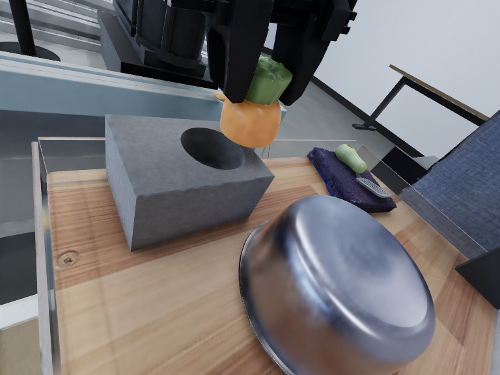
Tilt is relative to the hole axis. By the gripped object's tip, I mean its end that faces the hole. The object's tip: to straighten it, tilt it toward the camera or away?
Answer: Toward, by 6°.
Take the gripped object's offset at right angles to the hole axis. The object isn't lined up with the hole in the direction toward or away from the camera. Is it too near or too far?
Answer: Too far
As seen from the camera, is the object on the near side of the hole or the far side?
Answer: far
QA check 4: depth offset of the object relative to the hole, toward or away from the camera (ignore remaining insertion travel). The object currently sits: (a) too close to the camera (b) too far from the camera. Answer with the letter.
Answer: b
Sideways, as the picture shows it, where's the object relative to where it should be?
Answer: Too far right
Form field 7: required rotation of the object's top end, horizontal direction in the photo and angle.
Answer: Right, 9°
